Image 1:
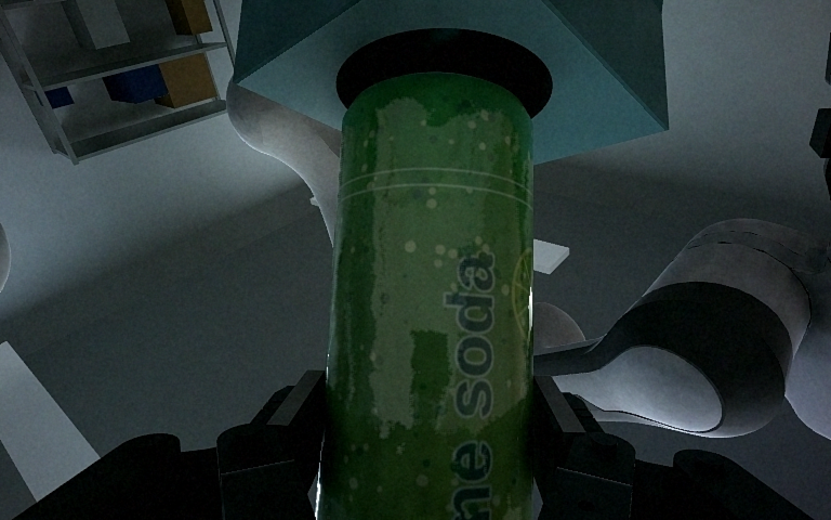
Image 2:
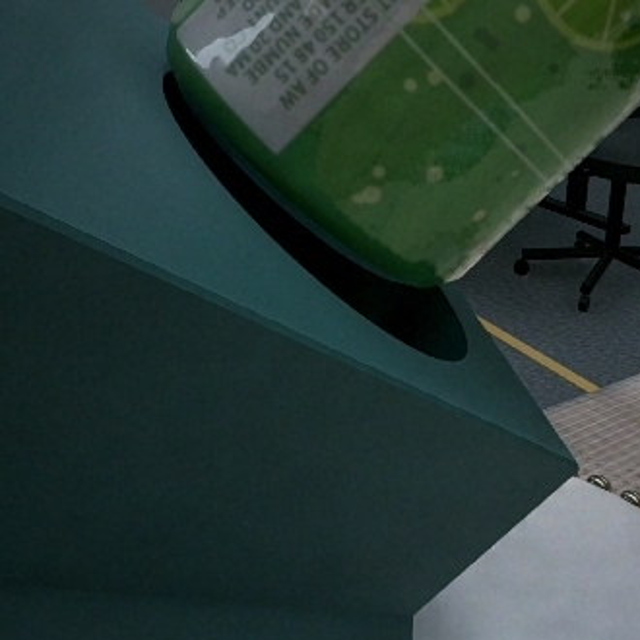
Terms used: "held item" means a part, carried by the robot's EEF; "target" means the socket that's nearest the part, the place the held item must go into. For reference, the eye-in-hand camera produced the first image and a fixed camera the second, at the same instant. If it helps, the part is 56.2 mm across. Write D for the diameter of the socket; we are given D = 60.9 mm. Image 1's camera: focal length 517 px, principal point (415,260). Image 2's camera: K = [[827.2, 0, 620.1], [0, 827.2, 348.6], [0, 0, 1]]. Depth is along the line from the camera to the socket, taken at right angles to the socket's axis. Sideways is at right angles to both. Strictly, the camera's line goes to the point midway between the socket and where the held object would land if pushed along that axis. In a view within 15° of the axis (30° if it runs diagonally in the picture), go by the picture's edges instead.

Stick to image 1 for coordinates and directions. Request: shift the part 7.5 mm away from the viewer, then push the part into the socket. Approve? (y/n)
No. That move goes the wrong way. Move the part 7.5 mm toward the viewer. Then push it straight in.
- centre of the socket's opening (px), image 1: (442,96)
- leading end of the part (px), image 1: (437,112)
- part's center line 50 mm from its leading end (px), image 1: (431,276)
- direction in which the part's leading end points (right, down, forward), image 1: [0.04, -0.98, 0.18]
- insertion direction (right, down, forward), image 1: [0.04, -0.98, 0.20]
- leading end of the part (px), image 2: (304,179)
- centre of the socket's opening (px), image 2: (333,220)
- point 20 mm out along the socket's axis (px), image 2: (423,135)
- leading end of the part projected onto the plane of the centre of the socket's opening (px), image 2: (299,183)
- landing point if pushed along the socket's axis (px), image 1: (437,108)
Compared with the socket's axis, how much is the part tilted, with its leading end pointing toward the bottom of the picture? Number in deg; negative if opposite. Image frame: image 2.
1.2
